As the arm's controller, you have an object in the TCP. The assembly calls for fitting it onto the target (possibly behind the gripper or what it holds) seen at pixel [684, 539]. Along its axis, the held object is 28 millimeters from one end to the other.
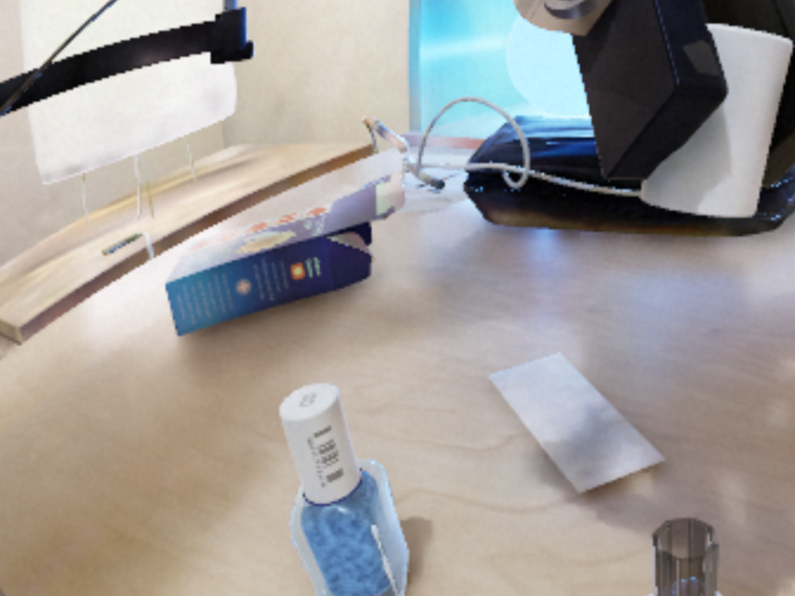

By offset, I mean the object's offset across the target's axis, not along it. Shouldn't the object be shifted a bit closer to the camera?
Yes
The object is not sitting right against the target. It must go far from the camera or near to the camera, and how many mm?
Near to the camera, by 4.3 mm.
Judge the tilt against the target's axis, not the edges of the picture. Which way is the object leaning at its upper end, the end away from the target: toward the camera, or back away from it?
Back away from it
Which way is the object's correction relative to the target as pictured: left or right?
Right
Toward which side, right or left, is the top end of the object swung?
right
